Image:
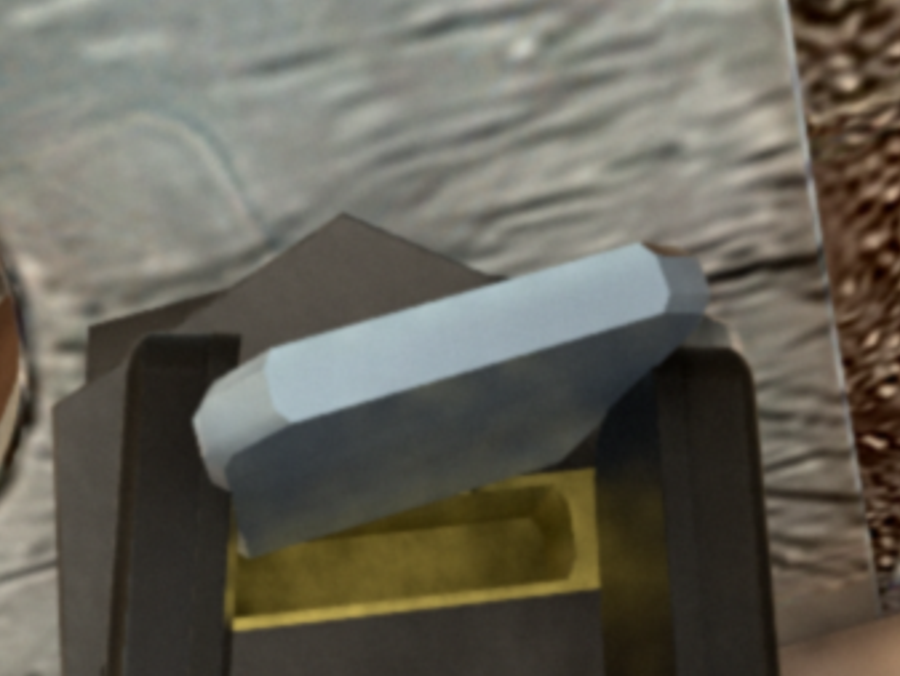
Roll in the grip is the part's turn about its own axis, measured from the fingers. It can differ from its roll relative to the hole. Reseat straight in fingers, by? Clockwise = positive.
+18.1°
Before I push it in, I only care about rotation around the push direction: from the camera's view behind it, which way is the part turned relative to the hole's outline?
Counterclockwise
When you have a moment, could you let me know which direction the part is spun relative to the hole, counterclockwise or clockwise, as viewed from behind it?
Counterclockwise
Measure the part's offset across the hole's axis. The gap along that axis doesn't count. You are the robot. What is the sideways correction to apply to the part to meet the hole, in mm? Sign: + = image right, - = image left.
-2 mm
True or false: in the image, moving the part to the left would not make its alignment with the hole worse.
True
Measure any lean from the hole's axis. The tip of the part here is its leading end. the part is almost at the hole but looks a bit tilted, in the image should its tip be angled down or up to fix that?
its tip should be angled down.
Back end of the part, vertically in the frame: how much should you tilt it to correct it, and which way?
3.7°, up
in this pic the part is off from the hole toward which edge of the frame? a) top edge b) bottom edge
a
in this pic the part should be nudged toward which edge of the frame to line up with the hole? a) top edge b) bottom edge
b
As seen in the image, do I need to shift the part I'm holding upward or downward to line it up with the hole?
downward
